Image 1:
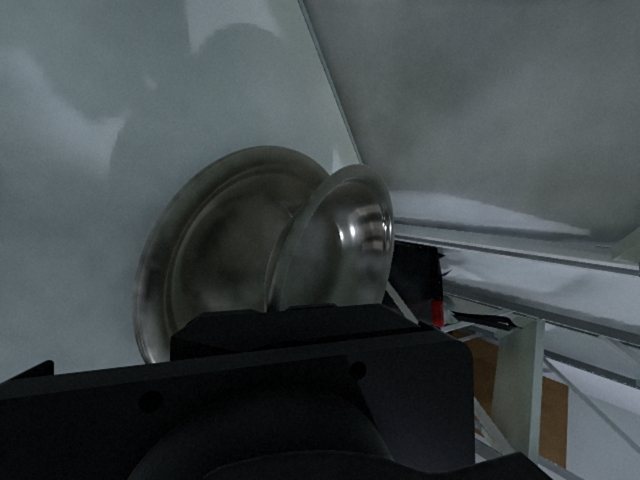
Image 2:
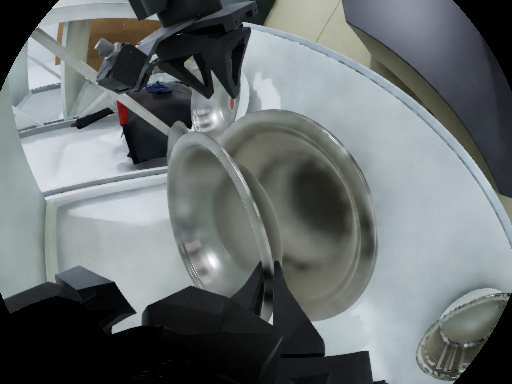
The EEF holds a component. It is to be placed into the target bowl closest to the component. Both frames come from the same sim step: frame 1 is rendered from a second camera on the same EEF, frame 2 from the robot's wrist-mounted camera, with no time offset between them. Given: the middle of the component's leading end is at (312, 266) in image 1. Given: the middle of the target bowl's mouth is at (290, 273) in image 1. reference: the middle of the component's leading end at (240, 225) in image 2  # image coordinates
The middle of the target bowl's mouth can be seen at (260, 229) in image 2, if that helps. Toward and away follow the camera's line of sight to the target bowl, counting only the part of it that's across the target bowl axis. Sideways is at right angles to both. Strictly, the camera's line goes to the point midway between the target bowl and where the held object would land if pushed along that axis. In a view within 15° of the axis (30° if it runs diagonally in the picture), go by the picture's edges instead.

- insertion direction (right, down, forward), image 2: [0.75, -0.18, 0.64]
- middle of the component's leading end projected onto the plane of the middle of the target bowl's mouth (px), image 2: (245, 224)
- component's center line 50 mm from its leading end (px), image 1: (349, 278)
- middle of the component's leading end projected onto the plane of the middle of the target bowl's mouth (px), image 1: (308, 264)

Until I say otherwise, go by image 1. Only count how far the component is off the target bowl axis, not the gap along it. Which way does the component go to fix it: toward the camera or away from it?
Toward the camera, 24 mm.

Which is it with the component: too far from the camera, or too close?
Too far from the camera, 24 mm.
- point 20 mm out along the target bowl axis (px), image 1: (304, 279)
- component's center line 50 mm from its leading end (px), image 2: (203, 237)
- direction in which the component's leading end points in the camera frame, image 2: [0.75, -0.17, 0.64]

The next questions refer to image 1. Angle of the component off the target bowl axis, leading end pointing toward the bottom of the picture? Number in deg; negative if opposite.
-1
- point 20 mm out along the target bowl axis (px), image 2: (246, 234)
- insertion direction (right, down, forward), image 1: [-0.79, -0.16, 0.58]

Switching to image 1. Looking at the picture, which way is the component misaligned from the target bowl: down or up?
Up

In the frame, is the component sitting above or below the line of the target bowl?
Above
